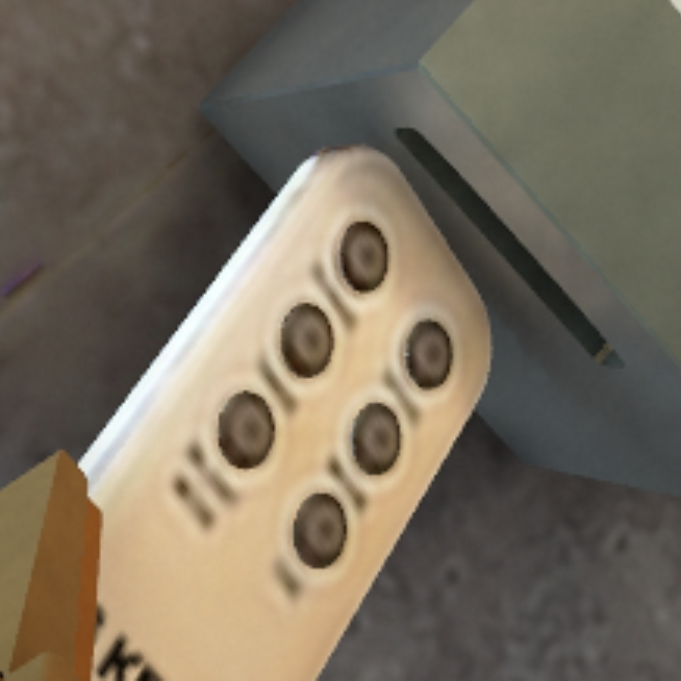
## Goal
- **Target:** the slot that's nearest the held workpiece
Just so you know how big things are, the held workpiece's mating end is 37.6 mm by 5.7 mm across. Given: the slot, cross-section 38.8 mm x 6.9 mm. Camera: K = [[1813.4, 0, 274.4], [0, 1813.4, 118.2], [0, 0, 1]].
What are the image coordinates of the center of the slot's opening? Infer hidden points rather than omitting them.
[512, 250]
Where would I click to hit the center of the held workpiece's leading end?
[427, 231]
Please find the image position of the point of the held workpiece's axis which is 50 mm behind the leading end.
[208, 562]
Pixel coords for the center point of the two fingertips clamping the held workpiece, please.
[166, 670]
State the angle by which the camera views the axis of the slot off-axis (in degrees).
69 degrees
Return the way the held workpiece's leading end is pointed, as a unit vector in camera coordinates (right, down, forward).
[0.50, -0.64, 0.58]
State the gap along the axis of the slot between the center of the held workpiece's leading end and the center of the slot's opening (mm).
1.7 mm
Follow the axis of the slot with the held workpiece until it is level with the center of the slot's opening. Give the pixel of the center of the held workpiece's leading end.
[436, 221]
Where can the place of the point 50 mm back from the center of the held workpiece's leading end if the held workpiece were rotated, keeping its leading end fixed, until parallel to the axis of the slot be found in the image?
[145, 556]
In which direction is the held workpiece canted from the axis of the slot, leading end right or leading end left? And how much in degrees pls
Left, 6 degrees
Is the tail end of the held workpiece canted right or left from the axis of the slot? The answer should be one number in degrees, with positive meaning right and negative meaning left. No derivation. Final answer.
6
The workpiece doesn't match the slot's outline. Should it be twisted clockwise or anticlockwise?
anticlockwise
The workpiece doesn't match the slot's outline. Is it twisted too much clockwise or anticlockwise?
clockwise
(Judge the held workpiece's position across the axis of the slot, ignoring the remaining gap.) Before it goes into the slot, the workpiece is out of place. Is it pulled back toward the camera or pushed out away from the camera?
Pushed out
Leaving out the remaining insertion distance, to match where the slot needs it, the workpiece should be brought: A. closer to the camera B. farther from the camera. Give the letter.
A
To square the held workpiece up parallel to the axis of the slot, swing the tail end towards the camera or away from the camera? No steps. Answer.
Away
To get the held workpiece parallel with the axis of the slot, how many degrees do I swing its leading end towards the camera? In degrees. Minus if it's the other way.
16
